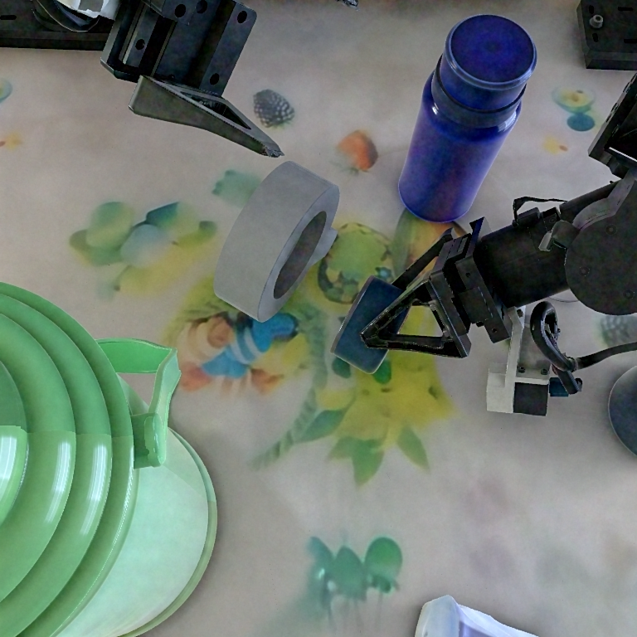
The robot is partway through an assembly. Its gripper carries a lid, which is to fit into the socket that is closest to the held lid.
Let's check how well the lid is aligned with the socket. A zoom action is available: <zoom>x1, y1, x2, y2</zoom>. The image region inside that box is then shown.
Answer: <zoom>240, 140, 450, 350</zoom>
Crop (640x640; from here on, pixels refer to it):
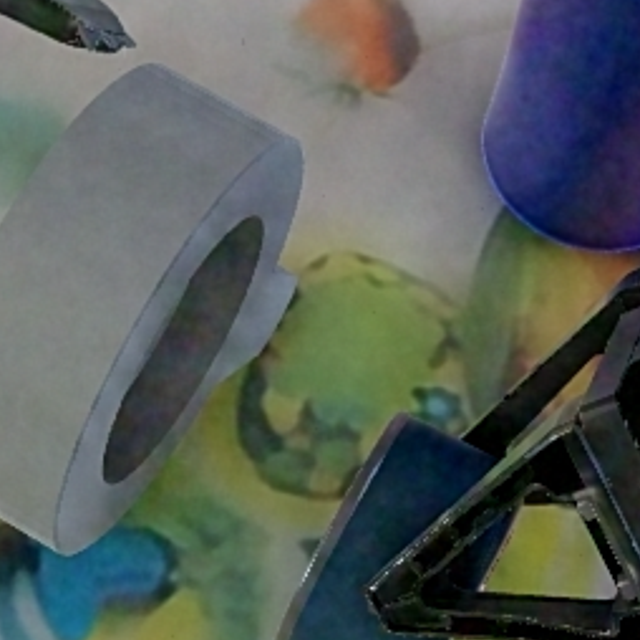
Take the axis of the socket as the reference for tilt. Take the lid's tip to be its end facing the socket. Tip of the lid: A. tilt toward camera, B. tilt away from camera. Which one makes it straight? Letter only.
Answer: B
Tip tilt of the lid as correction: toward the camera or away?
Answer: As correction, the tip should be tilted 3° away from the camera.
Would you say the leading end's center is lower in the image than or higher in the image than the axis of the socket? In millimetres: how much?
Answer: lower, 19 mm
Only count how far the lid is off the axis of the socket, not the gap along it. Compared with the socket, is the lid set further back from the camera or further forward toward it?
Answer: Further back
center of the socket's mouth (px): (184, 351)
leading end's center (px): (335, 527)
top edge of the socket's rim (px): (261, 218)
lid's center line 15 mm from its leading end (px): (385, 555)
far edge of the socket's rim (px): (208, 369)
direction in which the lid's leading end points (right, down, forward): [-0.87, -0.48, 0.09]
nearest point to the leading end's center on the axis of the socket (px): (360, 453)
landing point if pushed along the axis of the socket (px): (171, 431)
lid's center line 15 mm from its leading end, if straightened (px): (385, 556)
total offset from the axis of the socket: 41 mm
